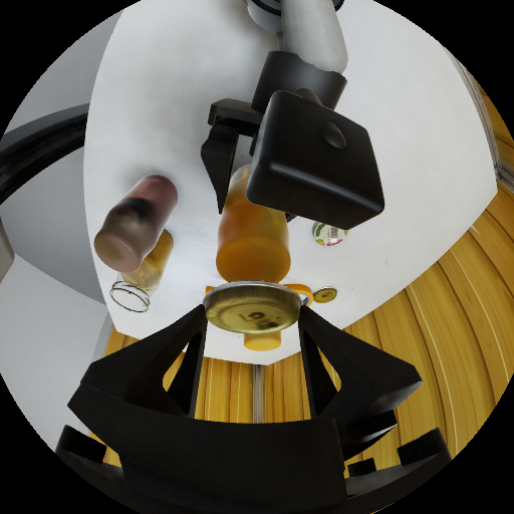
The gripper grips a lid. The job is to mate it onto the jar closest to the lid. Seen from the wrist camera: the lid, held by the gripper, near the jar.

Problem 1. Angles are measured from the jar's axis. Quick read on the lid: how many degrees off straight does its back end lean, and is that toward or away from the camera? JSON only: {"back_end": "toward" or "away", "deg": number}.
{"back_end": "away", "deg": 4}

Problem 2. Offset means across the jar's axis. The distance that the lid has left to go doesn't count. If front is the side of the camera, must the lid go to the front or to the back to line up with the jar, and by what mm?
To the front, 2.2 mm.

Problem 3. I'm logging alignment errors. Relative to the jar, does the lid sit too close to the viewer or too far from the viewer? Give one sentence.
It sits too far from the viewer.

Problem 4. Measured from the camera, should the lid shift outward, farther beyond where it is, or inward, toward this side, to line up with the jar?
Inward
